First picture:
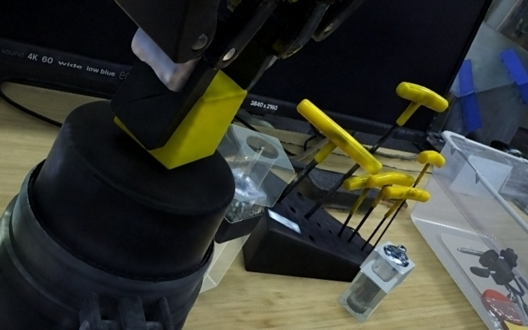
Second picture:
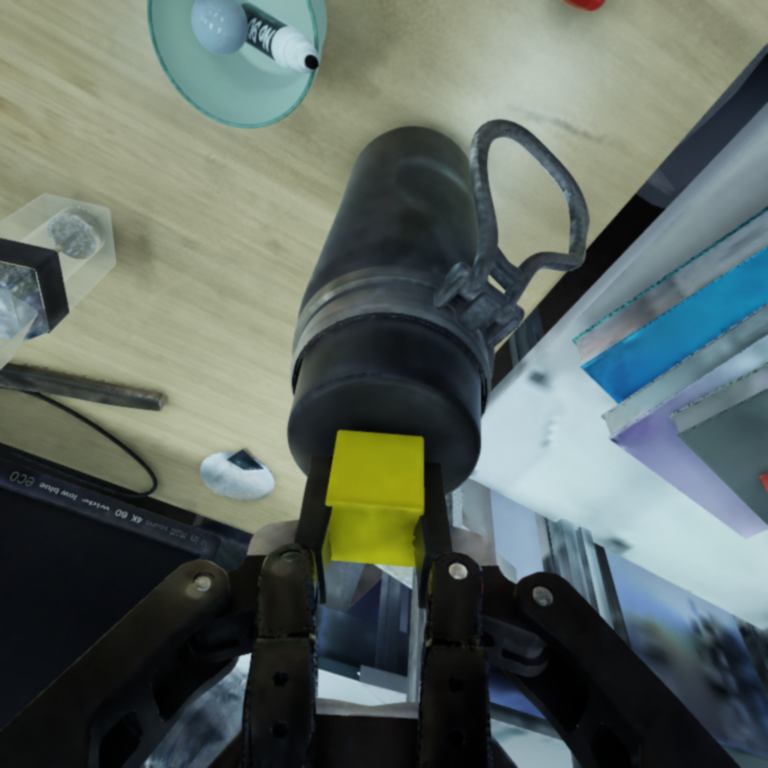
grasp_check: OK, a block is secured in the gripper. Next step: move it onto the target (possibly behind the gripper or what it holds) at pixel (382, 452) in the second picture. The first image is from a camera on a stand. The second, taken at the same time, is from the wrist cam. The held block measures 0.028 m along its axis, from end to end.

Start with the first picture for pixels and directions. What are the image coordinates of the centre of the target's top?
(157, 149)

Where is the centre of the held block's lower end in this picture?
(164, 139)

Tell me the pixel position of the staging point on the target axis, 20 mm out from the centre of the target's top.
(180, 103)

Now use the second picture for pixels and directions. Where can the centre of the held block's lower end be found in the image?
(380, 462)

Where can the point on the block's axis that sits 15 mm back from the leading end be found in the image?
(376, 499)

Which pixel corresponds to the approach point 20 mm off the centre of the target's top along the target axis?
(377, 501)

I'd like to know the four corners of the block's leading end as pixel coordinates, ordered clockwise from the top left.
(337, 428), (424, 433), (418, 492), (340, 487)

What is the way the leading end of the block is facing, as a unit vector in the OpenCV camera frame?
[0.07, -0.62, 0.78]

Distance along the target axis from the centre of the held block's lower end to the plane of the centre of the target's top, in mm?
4.9 mm

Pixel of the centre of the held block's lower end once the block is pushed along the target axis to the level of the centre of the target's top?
(381, 450)

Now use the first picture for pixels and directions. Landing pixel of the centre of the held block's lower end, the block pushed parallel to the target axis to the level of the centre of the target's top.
(159, 150)

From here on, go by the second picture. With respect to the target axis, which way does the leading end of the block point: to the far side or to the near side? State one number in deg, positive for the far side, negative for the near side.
1
